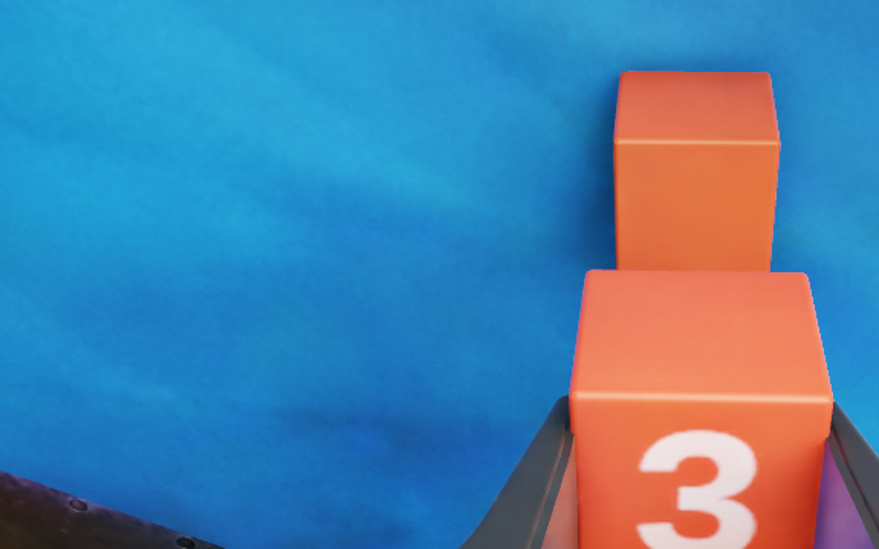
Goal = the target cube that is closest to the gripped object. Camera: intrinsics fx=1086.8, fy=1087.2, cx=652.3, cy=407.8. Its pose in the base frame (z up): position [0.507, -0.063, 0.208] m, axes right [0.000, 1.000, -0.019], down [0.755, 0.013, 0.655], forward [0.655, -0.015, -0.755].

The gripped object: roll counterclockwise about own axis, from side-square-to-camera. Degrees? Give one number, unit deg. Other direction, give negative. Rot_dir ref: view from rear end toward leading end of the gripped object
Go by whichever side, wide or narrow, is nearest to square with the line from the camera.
-3.0

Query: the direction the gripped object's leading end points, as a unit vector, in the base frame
[0.09, 0.00, -1.00]

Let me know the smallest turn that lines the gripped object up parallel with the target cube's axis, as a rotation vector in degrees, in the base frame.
[0, 5, 0]

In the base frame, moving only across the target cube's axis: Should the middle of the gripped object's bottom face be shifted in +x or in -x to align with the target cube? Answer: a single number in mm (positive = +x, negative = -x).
9

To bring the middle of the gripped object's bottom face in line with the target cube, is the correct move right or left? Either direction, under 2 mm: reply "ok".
ok

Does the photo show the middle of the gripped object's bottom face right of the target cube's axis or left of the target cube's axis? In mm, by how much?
left, 1 mm

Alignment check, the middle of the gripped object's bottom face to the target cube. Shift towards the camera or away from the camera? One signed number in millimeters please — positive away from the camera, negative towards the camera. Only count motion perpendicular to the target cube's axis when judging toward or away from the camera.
9

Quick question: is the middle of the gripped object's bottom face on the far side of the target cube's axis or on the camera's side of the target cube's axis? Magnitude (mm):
camera's side, 9 mm

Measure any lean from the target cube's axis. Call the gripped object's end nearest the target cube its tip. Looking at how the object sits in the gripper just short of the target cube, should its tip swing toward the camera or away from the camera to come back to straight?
Its tip should swing 5.3° toward the camera.

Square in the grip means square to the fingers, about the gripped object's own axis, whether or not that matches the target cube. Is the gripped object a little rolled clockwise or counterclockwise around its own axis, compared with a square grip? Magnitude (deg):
counterclockwise, 0.1 deg

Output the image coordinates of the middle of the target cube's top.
(694, 214)

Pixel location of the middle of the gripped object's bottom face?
(693, 361)

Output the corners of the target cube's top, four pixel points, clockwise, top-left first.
(611, 139), (781, 141), (769, 282), (615, 280)

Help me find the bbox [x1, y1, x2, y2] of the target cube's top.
[611, 139, 781, 282]

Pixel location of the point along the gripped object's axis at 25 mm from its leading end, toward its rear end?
(696, 473)

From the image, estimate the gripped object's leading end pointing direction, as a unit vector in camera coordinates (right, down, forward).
[0.01, -0.58, 0.81]

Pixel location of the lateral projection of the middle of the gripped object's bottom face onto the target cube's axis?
(698, 410)

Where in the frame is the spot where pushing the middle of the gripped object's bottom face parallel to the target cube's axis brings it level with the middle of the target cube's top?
(690, 169)

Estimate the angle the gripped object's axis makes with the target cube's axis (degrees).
5.3 deg
